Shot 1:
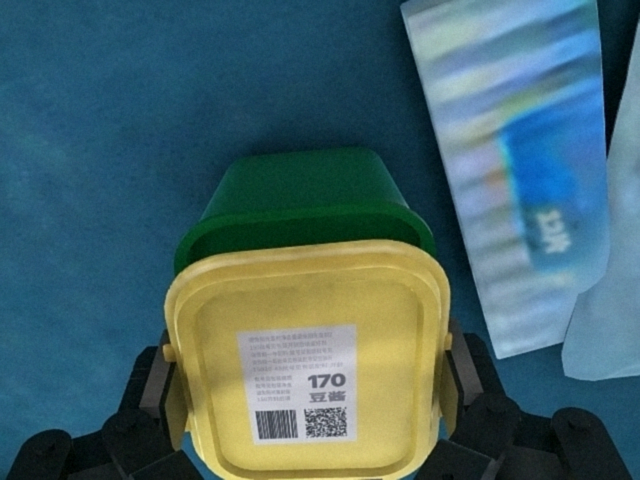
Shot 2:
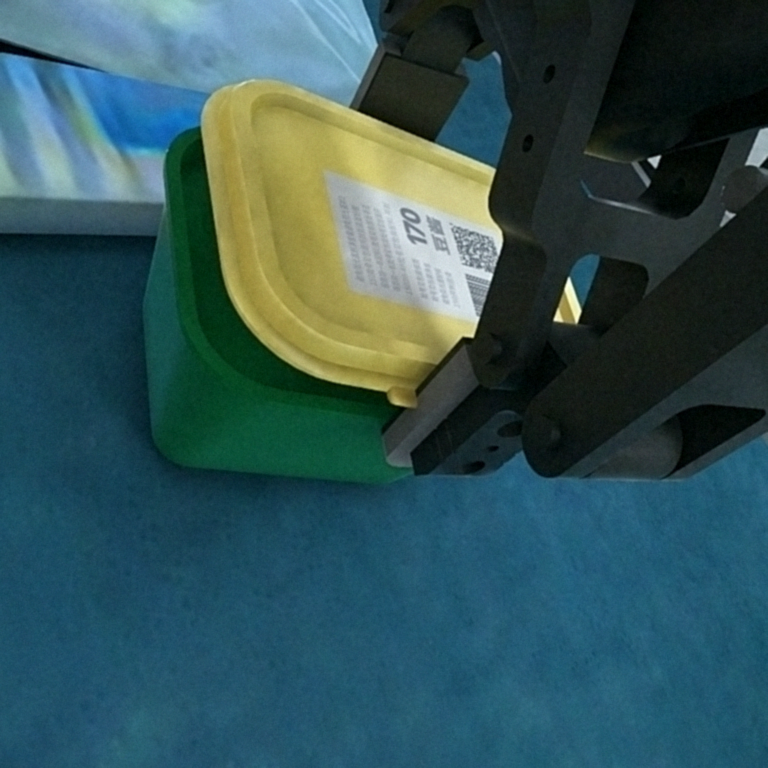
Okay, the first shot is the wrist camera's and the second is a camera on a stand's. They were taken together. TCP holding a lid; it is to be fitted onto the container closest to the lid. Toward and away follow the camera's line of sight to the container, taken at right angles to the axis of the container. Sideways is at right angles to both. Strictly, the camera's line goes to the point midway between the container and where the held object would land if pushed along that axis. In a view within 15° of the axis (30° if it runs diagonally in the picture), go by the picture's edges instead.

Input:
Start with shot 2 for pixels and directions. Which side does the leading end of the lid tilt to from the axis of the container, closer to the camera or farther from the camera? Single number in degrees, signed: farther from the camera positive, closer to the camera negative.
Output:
-1
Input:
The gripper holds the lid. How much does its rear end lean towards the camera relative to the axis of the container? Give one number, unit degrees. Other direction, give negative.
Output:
-1
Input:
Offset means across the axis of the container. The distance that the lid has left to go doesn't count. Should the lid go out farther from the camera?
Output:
No
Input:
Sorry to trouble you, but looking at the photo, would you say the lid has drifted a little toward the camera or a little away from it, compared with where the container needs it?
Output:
away
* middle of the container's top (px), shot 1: (308, 338)
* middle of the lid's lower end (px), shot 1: (310, 375)
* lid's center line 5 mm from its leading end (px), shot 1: (310, 388)
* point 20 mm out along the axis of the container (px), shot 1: (309, 389)
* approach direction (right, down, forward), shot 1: [-0.02, -0.58, 0.81]
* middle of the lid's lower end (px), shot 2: (414, 257)
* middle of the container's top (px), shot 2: (373, 281)
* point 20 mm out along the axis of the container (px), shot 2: (422, 225)
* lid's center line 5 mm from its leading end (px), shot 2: (427, 242)
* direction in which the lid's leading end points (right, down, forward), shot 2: [-0.54, 0.50, 0.68]
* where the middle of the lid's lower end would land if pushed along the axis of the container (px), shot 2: (389, 285)
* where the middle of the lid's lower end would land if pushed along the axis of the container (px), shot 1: (309, 349)
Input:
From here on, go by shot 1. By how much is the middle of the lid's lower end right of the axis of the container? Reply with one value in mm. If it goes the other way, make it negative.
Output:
0.4
